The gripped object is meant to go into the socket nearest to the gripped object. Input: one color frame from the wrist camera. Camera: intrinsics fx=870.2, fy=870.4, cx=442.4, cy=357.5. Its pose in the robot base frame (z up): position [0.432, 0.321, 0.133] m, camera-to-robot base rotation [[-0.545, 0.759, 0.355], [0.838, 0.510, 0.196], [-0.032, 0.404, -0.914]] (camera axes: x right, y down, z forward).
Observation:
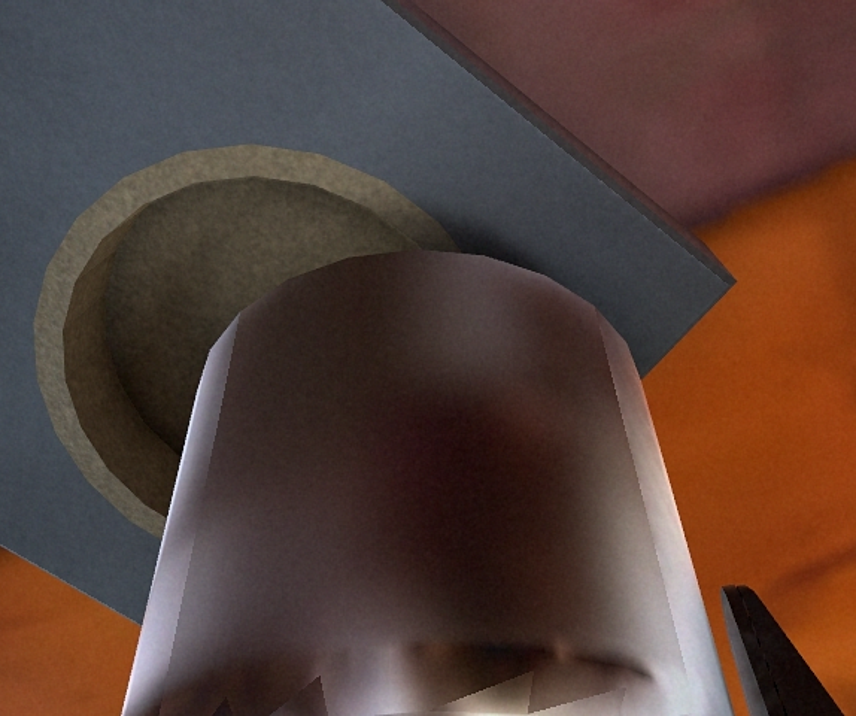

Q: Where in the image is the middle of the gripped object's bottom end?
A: (421, 426)
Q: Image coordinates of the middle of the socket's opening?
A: (271, 383)
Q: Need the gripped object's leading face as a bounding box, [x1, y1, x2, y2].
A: [197, 249, 641, 551]
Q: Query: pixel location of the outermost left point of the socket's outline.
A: (63, 322)
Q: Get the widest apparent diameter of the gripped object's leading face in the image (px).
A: 445 px
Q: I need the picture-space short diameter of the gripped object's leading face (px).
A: 301 px
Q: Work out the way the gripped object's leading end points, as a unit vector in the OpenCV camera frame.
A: [-0.03, -0.69, 0.72]
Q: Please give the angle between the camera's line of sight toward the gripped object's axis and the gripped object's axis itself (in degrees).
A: 48°
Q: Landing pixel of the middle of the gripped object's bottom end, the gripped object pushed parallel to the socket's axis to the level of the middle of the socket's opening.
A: (425, 392)
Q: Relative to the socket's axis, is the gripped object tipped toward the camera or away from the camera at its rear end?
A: away
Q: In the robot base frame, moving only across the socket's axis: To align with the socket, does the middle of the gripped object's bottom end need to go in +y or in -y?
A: -y
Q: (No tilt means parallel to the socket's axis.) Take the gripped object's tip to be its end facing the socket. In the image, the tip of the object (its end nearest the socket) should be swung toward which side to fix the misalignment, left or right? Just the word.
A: right
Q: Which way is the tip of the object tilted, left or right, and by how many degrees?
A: Left, 9 degrees
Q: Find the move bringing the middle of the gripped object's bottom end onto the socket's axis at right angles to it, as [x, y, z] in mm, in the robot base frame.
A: [10.2, -17.5, 0.0]
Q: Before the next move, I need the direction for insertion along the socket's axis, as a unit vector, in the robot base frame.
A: [0.00, 0.00, -1.00]
